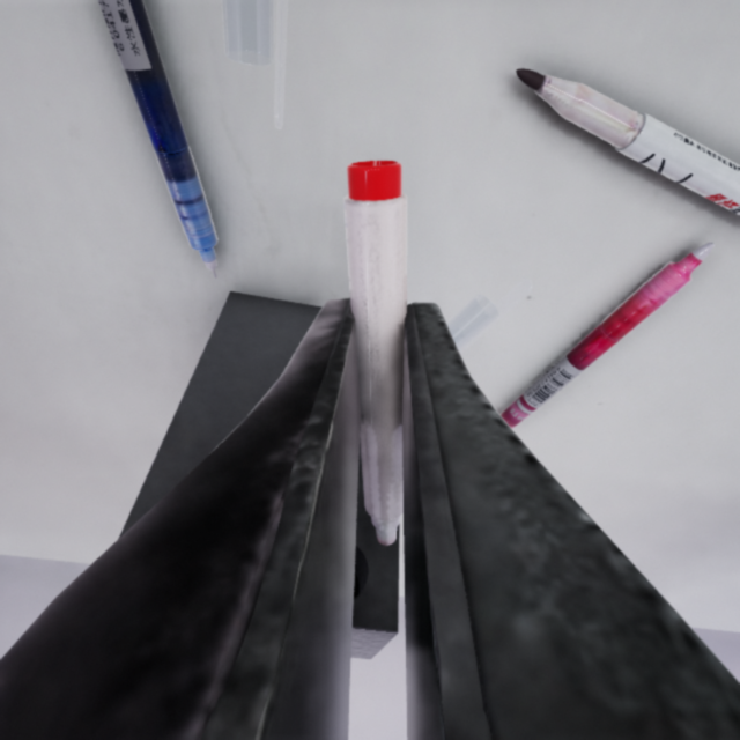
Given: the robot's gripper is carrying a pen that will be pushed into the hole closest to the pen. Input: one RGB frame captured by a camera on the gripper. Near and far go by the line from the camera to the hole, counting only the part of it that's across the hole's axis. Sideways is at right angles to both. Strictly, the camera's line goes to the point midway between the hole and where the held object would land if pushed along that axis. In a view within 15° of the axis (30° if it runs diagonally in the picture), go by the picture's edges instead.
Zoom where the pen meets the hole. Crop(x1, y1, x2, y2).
crop(320, 420, 530, 630)
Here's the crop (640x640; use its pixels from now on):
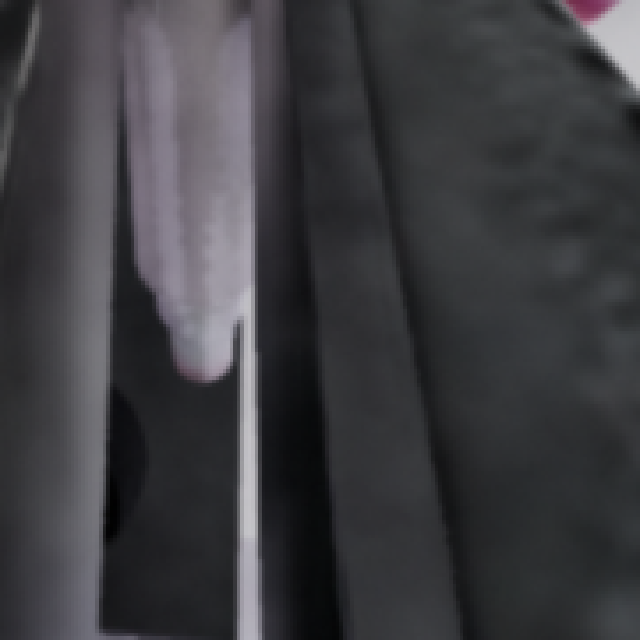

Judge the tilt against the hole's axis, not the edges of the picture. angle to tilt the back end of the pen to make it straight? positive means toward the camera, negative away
+11°

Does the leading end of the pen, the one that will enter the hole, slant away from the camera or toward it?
toward

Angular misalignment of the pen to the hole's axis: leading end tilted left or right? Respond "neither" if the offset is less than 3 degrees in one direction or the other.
right

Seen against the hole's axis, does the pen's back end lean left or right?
left

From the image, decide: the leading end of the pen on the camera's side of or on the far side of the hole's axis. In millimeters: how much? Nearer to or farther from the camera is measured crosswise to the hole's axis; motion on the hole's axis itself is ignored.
7.9 mm to the far side

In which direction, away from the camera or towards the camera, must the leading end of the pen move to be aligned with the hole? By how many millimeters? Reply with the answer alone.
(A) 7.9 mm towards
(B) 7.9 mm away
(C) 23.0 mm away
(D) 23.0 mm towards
A
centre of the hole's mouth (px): (55, 456)
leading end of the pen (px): (202, 365)
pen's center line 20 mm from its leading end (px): (196, 186)
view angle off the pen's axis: 37 degrees
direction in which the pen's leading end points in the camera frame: [0.04, 0.85, 0.52]
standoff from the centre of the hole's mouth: 11.4 mm
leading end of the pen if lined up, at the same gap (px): (73, 409)
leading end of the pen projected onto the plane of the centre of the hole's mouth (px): (176, 414)
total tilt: 21 degrees
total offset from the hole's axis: 11.0 mm
